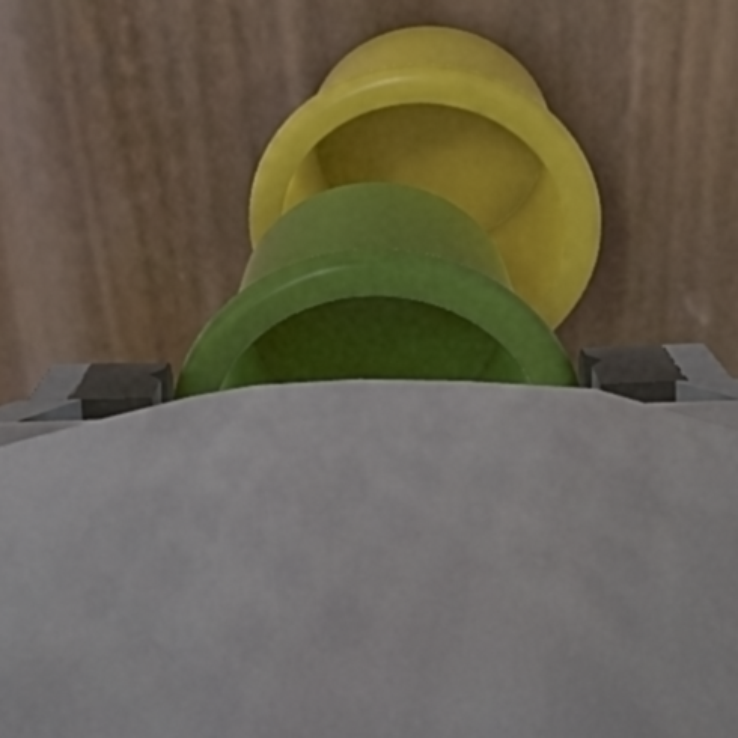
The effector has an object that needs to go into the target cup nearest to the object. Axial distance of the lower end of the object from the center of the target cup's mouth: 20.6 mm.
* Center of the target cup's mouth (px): (422, 233)
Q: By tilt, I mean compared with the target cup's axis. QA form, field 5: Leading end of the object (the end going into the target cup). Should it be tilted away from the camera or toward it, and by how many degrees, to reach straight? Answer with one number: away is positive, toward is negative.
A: -4°
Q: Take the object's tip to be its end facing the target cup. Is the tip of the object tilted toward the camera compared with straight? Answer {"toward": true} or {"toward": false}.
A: {"toward": false}
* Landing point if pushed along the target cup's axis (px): (383, 235)
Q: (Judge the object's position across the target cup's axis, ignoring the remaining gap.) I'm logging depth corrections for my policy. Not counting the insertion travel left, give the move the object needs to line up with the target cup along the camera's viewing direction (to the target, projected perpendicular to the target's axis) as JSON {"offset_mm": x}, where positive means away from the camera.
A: {"offset_mm": -1.0}
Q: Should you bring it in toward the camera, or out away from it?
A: In toward the camera
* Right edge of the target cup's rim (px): (566, 248)
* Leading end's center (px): (375, 304)
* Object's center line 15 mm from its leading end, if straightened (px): (368, 362)
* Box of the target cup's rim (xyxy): [282, 104, 566, 352]
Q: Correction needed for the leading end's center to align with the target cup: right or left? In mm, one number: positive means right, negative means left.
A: 5.9
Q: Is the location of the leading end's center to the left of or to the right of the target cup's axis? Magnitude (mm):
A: Left, 5.9 mm
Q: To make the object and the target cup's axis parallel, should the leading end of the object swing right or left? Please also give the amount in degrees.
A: Right, 4°
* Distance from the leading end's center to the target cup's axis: 6.0 mm
